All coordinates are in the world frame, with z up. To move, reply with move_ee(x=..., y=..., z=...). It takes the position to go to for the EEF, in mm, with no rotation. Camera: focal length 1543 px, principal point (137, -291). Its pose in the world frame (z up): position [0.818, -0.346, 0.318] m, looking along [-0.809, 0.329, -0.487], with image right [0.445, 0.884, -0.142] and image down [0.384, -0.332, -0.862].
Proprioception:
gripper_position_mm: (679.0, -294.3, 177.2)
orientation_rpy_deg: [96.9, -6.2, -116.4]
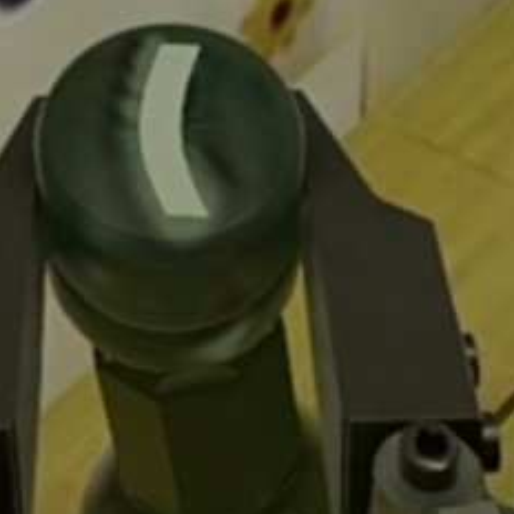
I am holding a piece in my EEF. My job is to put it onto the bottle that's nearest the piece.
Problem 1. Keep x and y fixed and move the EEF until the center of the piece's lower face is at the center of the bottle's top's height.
move_ee(x=679.0, y=-294.3, z=165.7)
